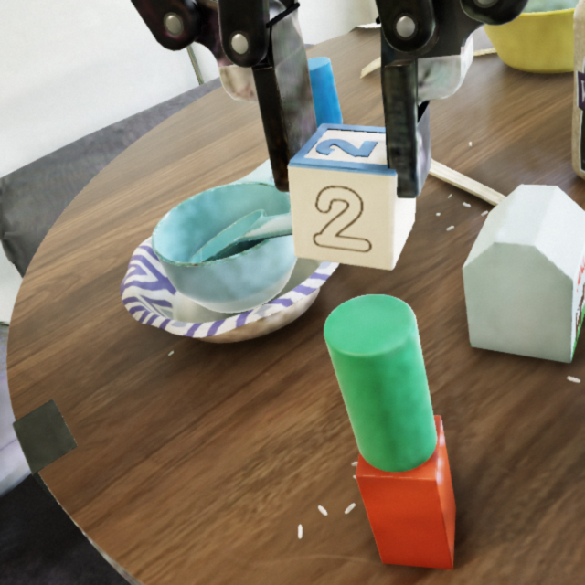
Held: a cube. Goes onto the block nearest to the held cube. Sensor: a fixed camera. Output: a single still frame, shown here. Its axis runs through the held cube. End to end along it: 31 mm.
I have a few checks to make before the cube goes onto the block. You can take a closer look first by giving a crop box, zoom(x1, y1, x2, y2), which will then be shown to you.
zoom(190, 110, 480, 400)
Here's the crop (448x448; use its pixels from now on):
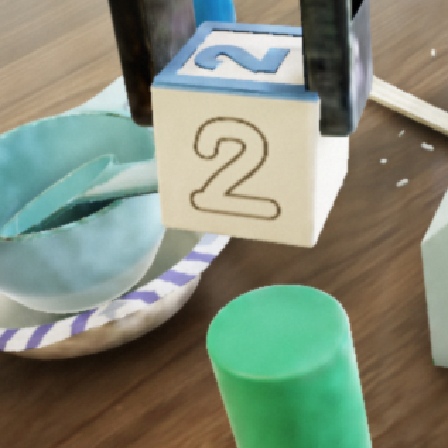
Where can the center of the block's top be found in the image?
(275, 327)
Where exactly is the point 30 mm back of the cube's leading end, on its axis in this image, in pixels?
(255, 60)
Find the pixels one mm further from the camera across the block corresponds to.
3.3
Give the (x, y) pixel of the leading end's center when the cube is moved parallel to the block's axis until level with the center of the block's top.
(273, 273)
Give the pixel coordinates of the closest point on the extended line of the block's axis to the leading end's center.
(258, 251)
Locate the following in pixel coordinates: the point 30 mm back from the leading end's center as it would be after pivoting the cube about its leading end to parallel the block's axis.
(227, 67)
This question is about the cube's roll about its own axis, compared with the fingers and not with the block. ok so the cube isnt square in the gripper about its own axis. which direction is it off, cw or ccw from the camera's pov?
ccw
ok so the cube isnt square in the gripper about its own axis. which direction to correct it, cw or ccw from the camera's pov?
cw
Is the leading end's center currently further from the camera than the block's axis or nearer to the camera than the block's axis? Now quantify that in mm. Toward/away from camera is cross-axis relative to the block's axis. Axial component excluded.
Further, 17 mm
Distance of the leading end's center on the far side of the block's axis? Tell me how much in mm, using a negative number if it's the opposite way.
17
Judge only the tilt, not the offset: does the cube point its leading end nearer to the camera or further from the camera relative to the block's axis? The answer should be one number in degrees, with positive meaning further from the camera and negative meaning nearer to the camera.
-3
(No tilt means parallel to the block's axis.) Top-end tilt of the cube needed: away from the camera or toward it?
The top end needs tilting 3° toward the camera.
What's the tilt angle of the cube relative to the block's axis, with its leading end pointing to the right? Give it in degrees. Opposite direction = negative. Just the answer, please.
-10
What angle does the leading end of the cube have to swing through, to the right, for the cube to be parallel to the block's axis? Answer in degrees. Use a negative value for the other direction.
10
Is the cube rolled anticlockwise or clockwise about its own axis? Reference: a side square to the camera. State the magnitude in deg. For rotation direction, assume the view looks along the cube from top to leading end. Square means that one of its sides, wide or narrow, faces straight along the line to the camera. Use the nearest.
Clockwise, 16°
